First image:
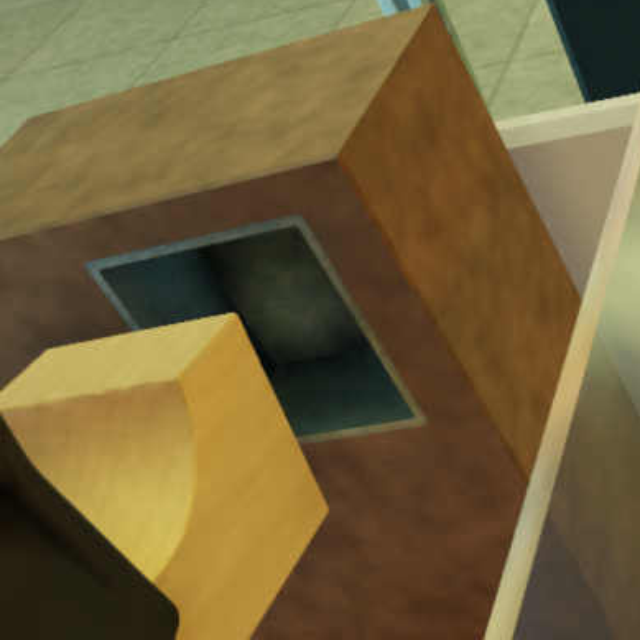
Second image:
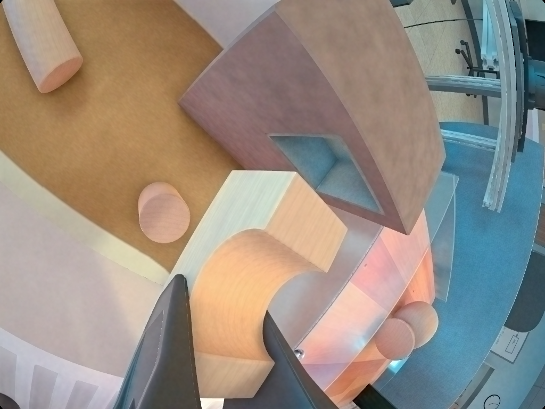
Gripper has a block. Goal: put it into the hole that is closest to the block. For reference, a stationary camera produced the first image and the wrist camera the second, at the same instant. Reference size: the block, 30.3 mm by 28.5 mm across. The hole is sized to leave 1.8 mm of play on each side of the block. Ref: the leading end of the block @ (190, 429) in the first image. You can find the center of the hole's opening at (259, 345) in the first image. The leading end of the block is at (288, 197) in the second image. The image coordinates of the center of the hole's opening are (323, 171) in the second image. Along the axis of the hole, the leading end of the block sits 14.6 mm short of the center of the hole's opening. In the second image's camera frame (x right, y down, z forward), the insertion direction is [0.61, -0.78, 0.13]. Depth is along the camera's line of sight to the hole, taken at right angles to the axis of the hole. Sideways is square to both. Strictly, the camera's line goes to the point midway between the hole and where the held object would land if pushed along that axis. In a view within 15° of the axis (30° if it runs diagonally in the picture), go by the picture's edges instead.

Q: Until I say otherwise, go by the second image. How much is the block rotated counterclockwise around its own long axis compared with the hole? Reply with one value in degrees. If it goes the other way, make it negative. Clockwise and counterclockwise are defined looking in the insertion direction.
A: -2
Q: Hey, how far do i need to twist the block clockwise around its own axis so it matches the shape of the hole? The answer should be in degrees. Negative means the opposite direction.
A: -2
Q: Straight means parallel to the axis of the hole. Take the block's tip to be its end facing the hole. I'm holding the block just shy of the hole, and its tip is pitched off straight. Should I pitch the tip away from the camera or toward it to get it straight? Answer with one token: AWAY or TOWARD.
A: TOWARD
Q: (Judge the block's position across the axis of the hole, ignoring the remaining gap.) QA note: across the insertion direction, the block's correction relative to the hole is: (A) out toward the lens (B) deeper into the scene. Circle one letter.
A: B
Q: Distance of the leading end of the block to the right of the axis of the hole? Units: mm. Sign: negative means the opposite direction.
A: -4
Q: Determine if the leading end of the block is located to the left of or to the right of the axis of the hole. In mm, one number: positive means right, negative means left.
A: -4
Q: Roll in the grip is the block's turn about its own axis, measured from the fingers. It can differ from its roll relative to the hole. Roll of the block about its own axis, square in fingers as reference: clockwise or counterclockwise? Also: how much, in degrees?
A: 5° clockwise
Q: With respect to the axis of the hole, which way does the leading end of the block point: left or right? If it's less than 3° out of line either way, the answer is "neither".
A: left
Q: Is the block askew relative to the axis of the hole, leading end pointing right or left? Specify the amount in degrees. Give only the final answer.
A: 9° left
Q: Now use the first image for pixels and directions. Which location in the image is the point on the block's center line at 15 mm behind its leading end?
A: (130, 500)
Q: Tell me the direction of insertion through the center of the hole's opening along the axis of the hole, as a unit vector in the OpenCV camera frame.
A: [0.18, -0.60, 0.78]
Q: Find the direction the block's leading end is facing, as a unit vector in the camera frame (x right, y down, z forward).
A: [0.19, -0.45, 0.88]
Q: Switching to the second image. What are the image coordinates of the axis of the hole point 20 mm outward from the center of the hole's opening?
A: (287, 219)
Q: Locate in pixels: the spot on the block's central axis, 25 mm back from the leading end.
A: (248, 270)
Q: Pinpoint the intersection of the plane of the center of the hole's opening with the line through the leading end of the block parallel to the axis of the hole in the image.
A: (315, 162)
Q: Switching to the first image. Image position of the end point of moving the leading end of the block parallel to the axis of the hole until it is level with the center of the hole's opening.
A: (236, 354)
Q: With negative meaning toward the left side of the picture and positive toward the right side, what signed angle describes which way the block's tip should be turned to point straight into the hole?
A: -6°
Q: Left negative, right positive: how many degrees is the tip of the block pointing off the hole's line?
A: 6°
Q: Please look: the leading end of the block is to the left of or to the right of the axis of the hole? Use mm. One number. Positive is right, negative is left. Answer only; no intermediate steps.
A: -2
